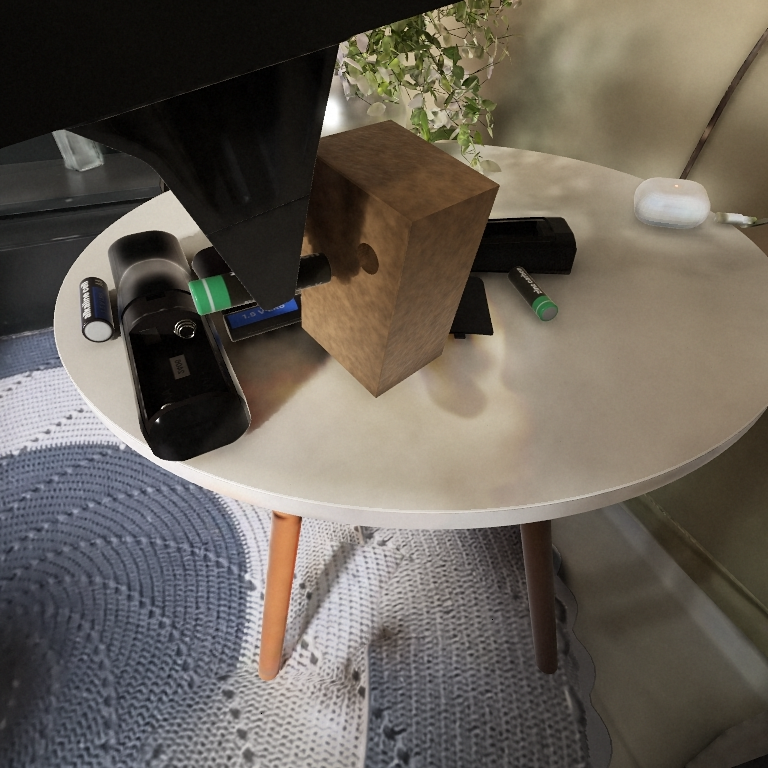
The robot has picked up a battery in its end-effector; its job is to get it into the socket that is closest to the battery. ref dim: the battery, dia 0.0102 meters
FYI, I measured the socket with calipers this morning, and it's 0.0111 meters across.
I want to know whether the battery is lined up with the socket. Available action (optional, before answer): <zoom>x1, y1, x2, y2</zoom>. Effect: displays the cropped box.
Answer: <zoom>200, 170, 400, 370</zoom>
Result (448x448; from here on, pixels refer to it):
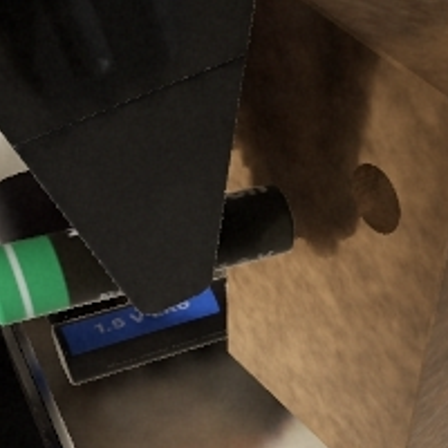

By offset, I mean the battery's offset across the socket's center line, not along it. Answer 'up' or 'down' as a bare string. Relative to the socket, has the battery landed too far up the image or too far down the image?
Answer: up

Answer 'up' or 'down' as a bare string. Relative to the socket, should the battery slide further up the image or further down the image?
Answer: down

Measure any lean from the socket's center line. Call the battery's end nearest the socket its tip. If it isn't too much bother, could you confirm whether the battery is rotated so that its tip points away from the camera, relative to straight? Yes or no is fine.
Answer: No

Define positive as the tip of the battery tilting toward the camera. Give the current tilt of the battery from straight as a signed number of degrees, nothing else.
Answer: 12

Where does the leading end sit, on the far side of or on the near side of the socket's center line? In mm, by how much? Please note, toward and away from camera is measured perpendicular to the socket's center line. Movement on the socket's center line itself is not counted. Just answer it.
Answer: Far side, 3.8 mm

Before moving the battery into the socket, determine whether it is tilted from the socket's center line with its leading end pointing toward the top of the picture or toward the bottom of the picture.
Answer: Down

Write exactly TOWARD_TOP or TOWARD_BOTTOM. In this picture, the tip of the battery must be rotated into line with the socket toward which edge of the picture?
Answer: TOWARD_TOP
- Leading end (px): [289, 215]
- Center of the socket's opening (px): [375, 199]
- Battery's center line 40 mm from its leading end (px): [17, 281]
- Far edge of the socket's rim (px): [356, 207]
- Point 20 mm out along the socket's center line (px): [272, 246]
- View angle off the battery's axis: 71°
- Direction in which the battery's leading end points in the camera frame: [0.88, -0.32, 0.36]
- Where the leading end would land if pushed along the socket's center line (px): [355, 187]
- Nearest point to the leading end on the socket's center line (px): [309, 229]
